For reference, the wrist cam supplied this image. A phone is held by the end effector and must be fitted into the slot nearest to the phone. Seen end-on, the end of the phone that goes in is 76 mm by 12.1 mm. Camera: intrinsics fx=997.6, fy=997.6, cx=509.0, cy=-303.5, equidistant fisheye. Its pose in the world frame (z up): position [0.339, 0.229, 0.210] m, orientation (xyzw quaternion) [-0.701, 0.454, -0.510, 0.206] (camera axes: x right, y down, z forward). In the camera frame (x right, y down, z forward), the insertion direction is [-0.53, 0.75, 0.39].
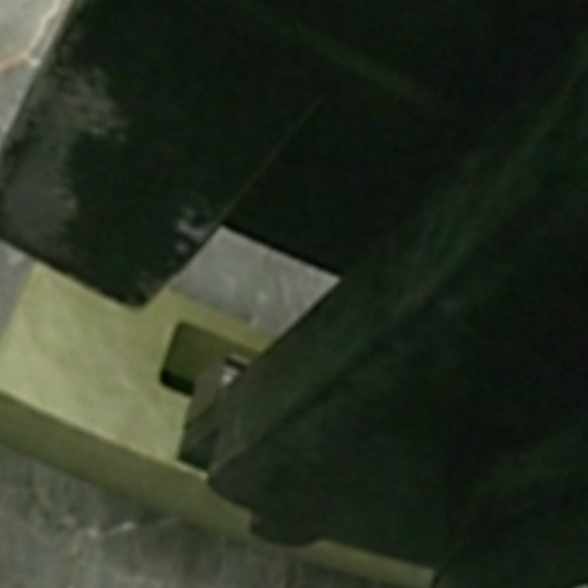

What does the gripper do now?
Swing the phone's back end 5.0° down in the image and 7.9° towards the camera, pivoting on its leading end. Shift the phone 27.7 mm down in the image and 10.4 mm towards the camera. Then slide it straight in.
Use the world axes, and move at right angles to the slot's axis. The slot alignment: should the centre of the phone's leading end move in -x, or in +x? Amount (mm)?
24.5 mm -x
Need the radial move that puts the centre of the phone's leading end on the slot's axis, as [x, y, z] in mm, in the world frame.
[-24.5, -16.7, 0.0]
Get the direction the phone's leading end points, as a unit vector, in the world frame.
[-0.16, 0.01, -0.99]
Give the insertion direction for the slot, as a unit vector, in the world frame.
[0.00, 0.00, -1.00]
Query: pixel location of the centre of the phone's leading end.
[340, 259]
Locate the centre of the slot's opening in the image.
[351, 420]
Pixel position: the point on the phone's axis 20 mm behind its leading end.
[389, 205]
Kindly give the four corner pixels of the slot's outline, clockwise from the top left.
[177, 316], [521, 438], [517, 502], [155, 383]
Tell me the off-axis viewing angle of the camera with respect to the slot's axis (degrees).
30.3
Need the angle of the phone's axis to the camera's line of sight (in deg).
44.2
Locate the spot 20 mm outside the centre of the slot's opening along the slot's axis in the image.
[396, 394]
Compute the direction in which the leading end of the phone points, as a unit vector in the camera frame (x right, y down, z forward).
[-0.54, 0.81, 0.24]
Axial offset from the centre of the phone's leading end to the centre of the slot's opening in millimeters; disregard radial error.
21.0 mm
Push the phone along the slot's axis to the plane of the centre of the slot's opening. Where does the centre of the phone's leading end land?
[299, 296]
